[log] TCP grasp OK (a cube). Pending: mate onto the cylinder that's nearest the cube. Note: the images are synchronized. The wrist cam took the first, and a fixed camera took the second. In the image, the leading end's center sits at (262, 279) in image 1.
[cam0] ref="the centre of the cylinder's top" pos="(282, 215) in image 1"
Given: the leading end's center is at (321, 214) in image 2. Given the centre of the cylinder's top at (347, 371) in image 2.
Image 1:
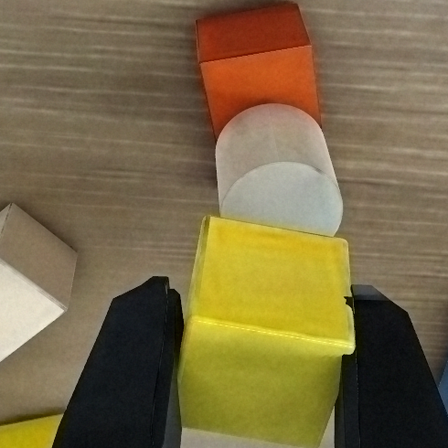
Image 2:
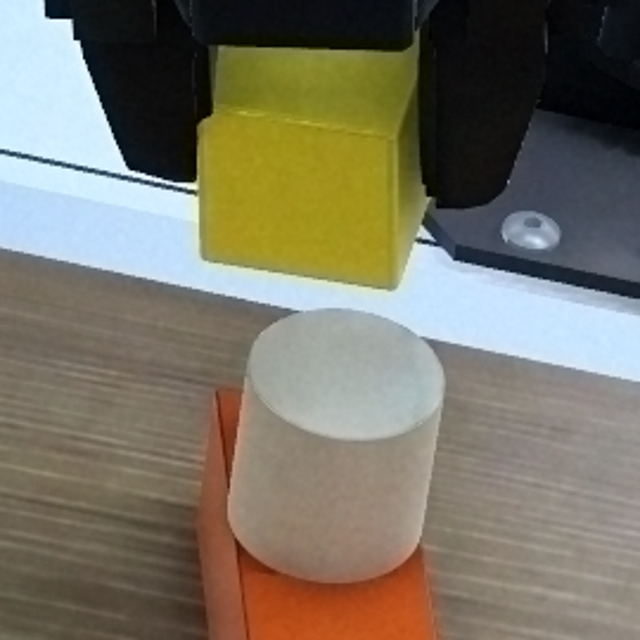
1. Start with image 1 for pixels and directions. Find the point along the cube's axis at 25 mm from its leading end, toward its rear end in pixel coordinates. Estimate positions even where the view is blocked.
(258, 371)
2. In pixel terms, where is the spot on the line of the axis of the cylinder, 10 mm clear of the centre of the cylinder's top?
(287, 240)
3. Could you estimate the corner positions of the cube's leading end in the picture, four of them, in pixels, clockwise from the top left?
(204, 212), (349, 237), (316, 339), (184, 316)
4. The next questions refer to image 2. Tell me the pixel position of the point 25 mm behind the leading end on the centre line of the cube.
(320, 79)
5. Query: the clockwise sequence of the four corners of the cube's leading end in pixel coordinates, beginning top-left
(248, 136), (442, 166), (397, 294), (197, 262)
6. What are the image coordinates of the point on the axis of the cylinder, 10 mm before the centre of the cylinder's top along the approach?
(355, 320)
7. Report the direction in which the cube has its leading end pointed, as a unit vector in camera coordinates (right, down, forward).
[-0.04, 0.71, 0.70]
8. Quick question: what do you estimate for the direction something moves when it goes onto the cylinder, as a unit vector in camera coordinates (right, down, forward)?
[-0.16, 0.72, 0.67]
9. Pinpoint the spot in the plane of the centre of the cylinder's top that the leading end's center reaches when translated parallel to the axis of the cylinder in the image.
(301, 352)
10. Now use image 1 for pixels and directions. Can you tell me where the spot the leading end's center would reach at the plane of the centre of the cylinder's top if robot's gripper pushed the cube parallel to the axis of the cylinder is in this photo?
(252, 206)
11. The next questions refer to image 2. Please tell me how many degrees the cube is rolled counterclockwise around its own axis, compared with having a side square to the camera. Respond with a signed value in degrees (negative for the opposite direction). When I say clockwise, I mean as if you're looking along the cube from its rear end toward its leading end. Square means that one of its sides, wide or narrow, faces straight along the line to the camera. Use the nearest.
-14
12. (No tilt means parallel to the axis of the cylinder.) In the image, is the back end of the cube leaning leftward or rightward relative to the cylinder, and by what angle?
Leftward, 7°
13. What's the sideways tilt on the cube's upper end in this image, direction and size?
Left, 7°
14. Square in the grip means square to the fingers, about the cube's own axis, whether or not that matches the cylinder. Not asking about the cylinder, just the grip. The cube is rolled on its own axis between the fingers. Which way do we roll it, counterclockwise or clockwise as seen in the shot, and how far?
Counterclockwise, 11°
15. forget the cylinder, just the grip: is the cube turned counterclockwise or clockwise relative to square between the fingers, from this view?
clockwise
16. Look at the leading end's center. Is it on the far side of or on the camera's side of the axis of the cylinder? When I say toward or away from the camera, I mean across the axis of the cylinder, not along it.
Far side
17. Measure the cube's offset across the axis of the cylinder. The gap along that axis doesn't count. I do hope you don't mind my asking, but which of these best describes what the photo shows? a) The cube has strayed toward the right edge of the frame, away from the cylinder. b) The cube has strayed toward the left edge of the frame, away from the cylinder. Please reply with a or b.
b
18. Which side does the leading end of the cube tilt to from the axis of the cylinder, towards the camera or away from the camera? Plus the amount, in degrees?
Away, 2°
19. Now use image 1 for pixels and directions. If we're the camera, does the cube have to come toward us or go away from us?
away from us
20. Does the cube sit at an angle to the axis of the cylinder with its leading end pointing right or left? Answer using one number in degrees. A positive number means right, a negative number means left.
7
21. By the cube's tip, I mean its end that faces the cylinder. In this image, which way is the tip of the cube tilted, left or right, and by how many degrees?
Right, 7 degrees
